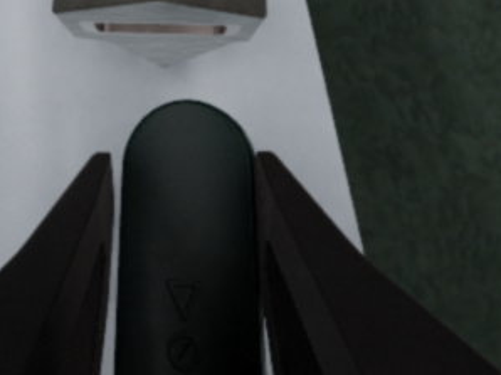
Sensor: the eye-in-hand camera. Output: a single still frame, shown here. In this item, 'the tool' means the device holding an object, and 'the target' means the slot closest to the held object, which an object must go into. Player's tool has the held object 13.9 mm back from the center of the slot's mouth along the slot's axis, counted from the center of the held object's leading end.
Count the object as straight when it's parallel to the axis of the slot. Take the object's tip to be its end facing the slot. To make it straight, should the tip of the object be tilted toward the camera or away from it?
The tip should be tilted 2° toward the camera.

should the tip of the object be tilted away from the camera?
no

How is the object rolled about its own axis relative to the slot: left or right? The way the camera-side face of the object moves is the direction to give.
left

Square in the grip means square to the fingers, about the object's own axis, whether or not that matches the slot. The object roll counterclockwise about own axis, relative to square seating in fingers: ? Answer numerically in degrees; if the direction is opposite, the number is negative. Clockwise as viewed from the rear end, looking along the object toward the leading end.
+15

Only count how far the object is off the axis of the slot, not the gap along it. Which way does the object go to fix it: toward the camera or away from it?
Toward the camera, 5.1 mm.

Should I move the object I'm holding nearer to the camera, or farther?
I should move it nearer.

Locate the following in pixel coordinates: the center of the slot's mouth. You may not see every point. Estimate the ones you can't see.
(160, 28)

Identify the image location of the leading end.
(189, 101)

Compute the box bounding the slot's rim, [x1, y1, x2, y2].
[92, 22, 228, 35]

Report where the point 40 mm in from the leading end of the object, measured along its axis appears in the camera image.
(189, 327)

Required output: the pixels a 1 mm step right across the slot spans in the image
4.9

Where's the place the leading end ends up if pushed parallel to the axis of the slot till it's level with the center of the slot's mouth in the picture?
(190, 34)
